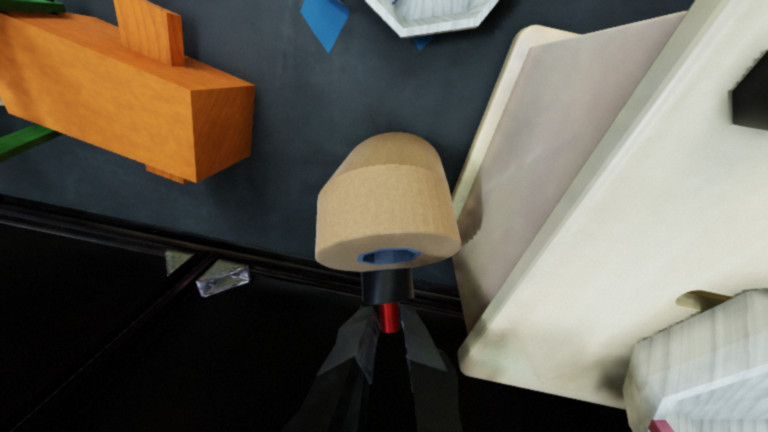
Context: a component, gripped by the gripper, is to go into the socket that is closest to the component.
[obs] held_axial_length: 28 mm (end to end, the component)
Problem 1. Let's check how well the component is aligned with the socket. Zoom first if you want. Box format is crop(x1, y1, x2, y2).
crop(300, 200, 440, 340)
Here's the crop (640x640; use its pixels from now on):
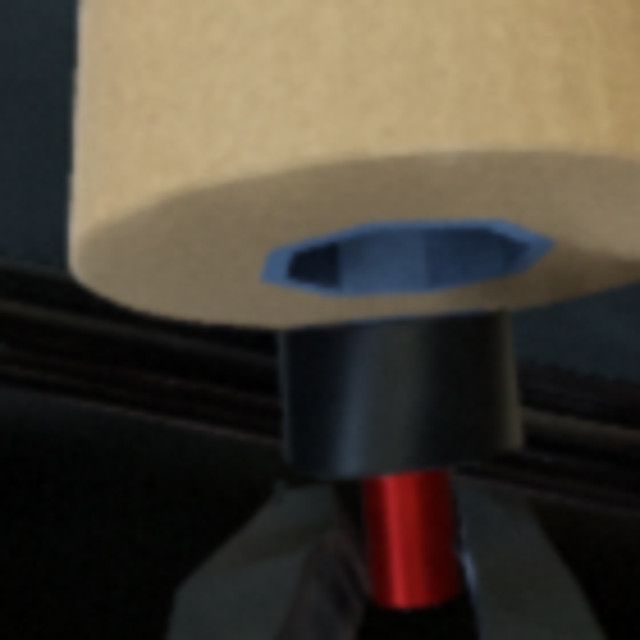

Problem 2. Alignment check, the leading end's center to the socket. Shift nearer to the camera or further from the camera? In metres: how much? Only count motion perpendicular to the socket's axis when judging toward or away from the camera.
0.0073 m further

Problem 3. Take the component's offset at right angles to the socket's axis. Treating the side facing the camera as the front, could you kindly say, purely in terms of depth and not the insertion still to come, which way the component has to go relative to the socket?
Toward the back

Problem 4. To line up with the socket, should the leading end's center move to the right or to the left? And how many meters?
0.0023 m right

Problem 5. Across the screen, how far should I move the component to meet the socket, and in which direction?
2.3 mm to the right

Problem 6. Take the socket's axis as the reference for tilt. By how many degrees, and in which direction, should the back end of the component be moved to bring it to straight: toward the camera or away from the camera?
12°, toward the camera

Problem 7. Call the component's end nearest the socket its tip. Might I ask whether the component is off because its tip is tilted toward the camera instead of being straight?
Yes

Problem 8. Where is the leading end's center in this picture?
[390, 318]

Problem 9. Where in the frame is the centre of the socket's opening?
[406, 261]

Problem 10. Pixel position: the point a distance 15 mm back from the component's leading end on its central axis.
[403, 461]

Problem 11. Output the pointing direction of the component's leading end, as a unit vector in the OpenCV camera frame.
[-0.09, -0.98, 0.20]

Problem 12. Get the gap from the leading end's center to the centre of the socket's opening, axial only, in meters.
0.0080

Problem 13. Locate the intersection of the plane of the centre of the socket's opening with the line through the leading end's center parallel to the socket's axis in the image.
[384, 247]

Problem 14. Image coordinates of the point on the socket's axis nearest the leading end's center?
[412, 329]
